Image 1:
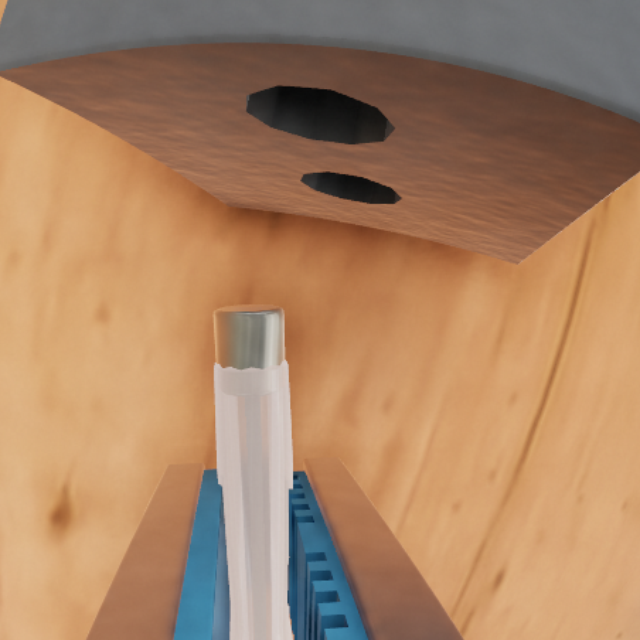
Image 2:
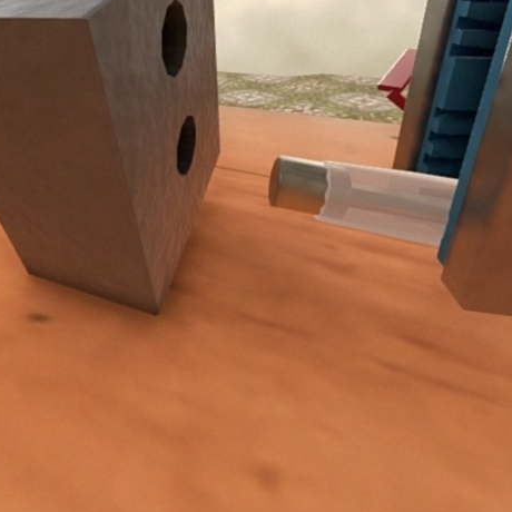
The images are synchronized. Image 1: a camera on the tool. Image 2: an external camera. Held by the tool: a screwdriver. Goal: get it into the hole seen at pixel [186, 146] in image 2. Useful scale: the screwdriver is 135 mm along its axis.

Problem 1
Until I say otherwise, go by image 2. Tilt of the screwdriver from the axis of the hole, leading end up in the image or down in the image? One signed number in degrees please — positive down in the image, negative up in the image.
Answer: -1

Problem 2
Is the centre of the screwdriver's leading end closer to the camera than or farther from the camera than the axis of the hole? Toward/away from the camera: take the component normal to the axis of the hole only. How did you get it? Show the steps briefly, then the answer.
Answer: Image 2: leading end at (273,181), hole at (186,146)
Image 1: leading end at (248,307), hole at (350,188)
Let g be the gap along the axis, d the offset away from image 2's camera, and s the offset downward in image 2
s ≈ 4.0 mm
In image 2 it looks 15.1 mm out along the axis: 0.96 g + 0.28 d - 0.01 s = 15.1
In image 1 it looks -9.8 mm across the axis (right is positive): 0.83 d - 0.56 s = -9.8
Solving: g = 18.4 mm, d = -9.1 mm
Final answer: closer

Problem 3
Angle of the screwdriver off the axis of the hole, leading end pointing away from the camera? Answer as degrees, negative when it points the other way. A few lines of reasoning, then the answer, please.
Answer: If it were straight, the screwdriver would be seen about 86° from end-on
It's seen about 101° from end-on
Its back end leans 101 - 86 = 15° farther from the camera, so its leading end points closer to the camera
Final answer: -15
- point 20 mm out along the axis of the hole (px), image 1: (322,333)
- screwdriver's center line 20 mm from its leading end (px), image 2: (401,204)
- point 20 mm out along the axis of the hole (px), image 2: (287,160)
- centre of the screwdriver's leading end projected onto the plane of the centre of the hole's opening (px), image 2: (170,164)
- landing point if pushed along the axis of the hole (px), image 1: (273,171)

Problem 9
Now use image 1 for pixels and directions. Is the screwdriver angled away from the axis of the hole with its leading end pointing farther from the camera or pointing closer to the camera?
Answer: closer

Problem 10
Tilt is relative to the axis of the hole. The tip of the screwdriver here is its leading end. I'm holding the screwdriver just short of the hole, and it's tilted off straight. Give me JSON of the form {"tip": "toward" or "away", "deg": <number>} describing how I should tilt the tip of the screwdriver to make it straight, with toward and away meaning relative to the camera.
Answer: {"tip": "away", "deg": 8}
